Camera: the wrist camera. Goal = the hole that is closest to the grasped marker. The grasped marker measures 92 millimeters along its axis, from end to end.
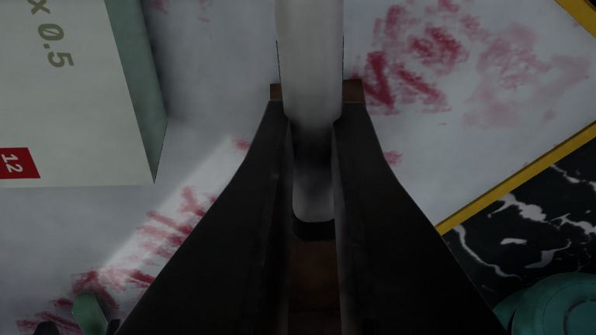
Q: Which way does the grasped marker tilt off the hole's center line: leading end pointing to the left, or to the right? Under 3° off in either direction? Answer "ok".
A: ok
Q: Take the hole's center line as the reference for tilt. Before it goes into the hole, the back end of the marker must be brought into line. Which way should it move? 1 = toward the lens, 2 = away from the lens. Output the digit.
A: 2
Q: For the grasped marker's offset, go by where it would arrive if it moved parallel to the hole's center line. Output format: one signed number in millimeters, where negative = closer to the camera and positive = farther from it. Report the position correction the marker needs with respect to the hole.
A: -5
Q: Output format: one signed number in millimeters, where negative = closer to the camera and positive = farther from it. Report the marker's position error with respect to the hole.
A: 5
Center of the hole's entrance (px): [317, 225]
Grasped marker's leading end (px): [316, 208]
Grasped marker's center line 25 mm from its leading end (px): [314, 159]
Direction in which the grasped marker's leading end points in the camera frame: [0.04, 0.54, 0.84]
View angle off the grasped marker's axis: 29°
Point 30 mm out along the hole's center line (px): [314, 147]
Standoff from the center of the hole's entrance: 1 mm
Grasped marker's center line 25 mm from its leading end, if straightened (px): [313, 143]
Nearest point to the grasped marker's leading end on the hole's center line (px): [317, 222]
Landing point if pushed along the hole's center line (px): [316, 211]
